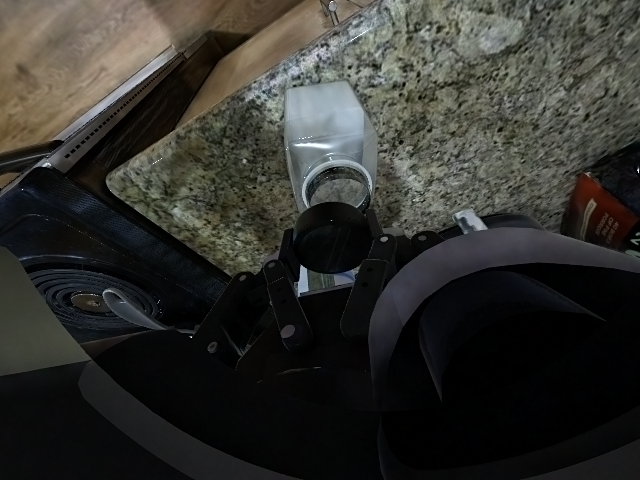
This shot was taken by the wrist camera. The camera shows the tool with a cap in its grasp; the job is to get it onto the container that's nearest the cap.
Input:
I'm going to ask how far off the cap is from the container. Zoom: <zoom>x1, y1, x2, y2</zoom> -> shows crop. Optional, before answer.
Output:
<zoom>250, 140, 390, 280</zoom>
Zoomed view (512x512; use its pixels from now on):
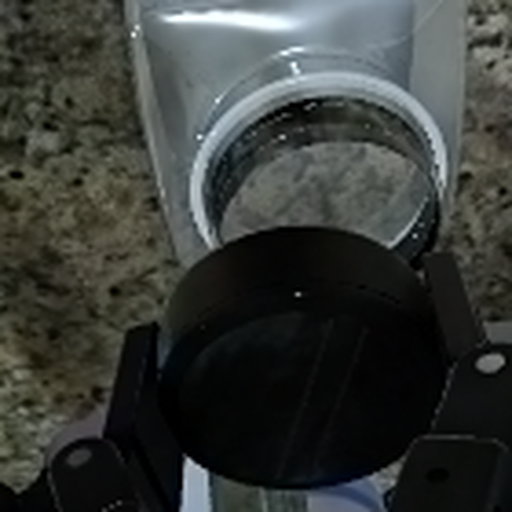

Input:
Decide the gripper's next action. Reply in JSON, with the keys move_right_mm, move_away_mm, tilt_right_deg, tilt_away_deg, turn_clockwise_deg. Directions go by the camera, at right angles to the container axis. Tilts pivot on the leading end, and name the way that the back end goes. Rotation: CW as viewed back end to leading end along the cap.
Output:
{"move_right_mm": 10.9, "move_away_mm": -9.2, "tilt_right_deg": 3, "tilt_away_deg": 3, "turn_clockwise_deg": 0}
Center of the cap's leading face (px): [295, 333]
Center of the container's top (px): [330, 236]
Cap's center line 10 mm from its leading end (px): [299, 368]
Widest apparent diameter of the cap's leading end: 273 px
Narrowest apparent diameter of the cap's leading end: 199 px
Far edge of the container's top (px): [345, 319]
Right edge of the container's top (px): [448, 210]
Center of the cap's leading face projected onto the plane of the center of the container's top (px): [286, 280]
